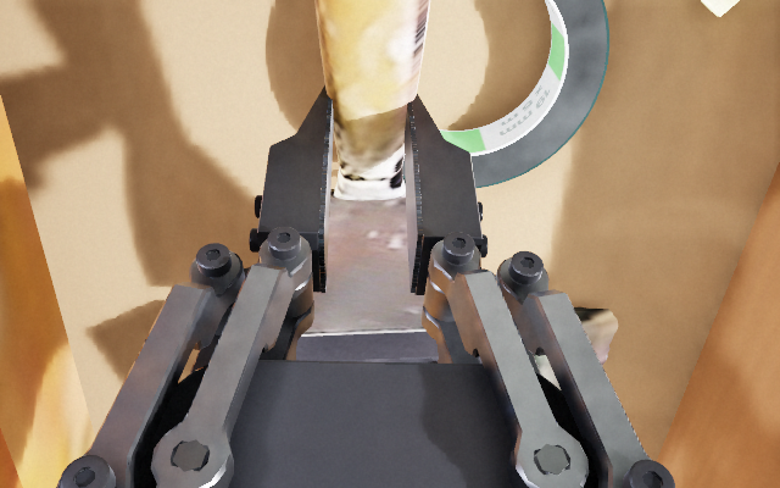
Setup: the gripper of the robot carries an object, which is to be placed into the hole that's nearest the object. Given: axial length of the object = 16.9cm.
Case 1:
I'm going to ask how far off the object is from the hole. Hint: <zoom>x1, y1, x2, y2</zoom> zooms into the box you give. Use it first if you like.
<zoom>160, 0, 640, 480</zoom>
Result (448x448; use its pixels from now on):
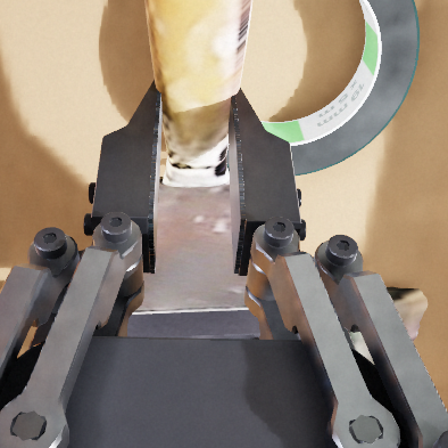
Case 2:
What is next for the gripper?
Move the object 3 mm right and 2 mm toward the camera. Then guide it straight in.
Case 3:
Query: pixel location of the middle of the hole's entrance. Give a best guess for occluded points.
(201, 339)
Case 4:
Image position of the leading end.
(193, 311)
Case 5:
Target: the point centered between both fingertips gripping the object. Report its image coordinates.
(195, 84)
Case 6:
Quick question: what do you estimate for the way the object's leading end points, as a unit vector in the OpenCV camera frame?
[-0.02, 0.66, 0.75]
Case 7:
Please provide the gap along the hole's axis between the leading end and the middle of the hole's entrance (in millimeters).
18 mm
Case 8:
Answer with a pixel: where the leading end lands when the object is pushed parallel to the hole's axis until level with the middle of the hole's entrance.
(193, 335)
